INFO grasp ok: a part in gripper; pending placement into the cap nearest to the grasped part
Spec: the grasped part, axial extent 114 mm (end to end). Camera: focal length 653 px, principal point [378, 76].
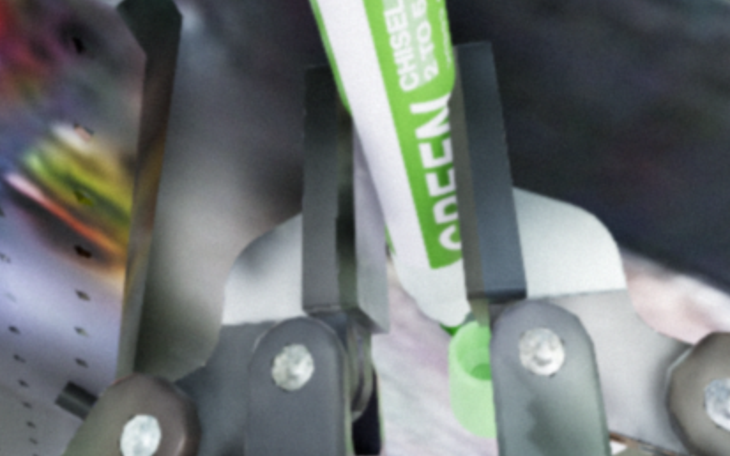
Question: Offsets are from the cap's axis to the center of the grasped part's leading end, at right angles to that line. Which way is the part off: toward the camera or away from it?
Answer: Toward the camera, 3 mm.
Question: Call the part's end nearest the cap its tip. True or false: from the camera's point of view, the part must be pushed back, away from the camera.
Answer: True
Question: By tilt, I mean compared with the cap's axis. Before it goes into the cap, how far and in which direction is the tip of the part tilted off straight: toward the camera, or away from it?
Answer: 1.8° away from the camera
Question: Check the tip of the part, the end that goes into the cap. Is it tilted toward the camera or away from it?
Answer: Away from it
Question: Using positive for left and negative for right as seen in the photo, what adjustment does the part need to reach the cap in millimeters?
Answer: -7 mm
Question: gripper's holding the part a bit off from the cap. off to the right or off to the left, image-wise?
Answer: to the left
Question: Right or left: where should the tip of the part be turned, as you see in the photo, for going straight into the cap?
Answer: left
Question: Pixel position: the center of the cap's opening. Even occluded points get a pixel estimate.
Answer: [485, 352]
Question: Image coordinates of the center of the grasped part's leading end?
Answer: [452, 326]
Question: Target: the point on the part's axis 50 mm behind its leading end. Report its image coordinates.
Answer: [415, 170]
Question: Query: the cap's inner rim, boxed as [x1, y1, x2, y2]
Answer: [455, 326, 514, 380]
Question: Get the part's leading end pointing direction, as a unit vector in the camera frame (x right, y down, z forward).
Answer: [0.20, 0.76, 0.61]
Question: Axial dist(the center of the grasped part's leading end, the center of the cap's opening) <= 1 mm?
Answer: No
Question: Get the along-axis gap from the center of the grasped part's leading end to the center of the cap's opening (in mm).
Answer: 15 mm
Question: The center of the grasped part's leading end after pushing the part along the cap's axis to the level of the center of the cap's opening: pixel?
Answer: [455, 364]
